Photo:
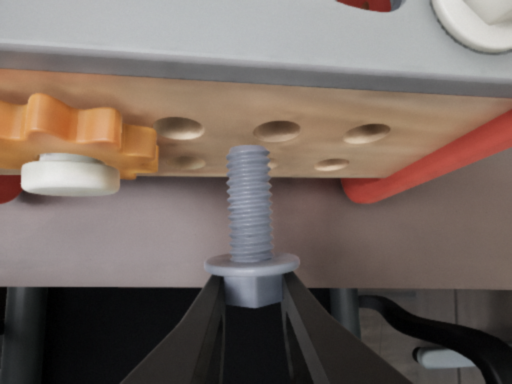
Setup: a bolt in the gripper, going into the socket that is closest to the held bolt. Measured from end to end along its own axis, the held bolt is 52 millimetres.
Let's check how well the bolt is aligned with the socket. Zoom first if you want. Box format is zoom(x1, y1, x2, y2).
zoom(110, 60, 380, 330)
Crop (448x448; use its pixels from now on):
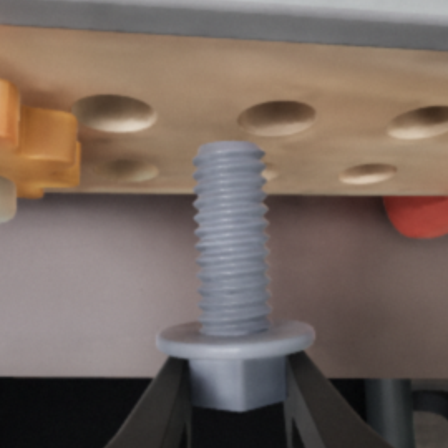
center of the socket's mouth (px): [276, 119]
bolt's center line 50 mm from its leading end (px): [239, 384]
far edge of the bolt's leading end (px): [232, 152]
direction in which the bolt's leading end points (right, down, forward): [-0.04, -1.00, 0.05]
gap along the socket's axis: 6.9 mm
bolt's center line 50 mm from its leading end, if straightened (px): [239, 394]
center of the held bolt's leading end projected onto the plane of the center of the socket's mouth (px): [229, 117]
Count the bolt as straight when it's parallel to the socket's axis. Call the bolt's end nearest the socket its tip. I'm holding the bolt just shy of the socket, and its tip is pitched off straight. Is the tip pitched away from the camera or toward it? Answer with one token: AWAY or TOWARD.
TOWARD
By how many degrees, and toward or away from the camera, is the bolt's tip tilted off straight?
12 degrees, toward the camera.
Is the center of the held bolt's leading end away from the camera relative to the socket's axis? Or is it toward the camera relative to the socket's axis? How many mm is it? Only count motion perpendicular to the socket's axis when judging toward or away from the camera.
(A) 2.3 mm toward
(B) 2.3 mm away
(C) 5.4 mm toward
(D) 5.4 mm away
A
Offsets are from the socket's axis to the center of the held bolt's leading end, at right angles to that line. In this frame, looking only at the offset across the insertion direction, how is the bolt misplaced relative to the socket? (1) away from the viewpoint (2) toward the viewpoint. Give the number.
2
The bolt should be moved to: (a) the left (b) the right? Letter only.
b
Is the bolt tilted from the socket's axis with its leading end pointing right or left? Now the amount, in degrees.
right, 1°
